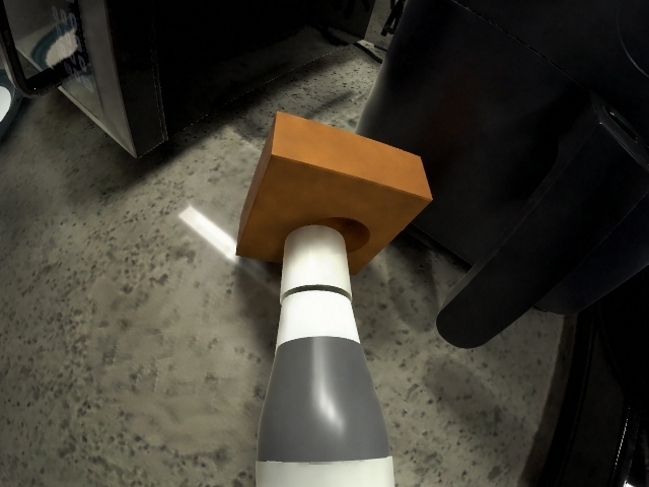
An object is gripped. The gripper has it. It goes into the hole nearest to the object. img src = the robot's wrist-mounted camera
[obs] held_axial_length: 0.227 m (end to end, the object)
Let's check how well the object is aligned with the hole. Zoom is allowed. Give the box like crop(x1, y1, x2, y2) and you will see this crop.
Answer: crop(200, 167, 520, 487)
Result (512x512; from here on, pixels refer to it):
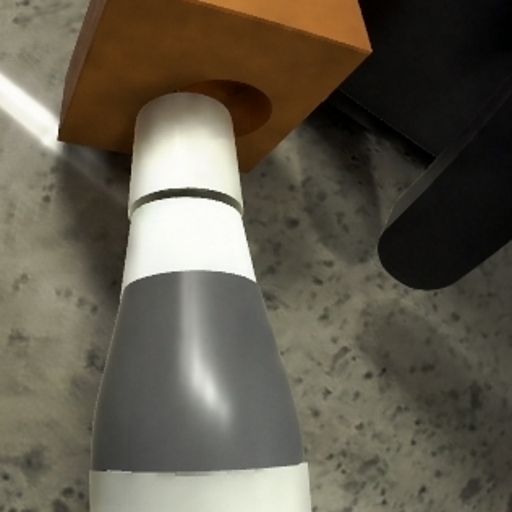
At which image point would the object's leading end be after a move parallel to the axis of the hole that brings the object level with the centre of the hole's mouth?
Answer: x=183, y=108
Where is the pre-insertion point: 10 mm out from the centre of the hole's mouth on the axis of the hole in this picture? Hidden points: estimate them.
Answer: x=218, y=138
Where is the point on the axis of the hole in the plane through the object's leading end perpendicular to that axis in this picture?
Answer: x=217, y=121
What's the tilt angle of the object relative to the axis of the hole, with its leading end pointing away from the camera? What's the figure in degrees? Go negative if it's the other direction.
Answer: 4
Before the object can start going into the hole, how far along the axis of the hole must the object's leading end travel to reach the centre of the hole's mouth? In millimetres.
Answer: 3.4 mm
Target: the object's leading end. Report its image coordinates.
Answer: x=184, y=117
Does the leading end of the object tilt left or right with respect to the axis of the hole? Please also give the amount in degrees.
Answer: left, 1°
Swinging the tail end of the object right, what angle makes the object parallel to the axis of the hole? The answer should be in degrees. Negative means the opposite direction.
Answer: -1
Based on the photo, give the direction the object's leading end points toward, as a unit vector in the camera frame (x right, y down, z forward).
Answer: [-0.04, -0.80, 0.59]
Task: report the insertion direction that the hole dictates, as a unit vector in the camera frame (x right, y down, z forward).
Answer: [-0.02, -0.85, 0.53]
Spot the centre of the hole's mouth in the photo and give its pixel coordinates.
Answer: x=216, y=112
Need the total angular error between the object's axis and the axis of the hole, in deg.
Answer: 4°
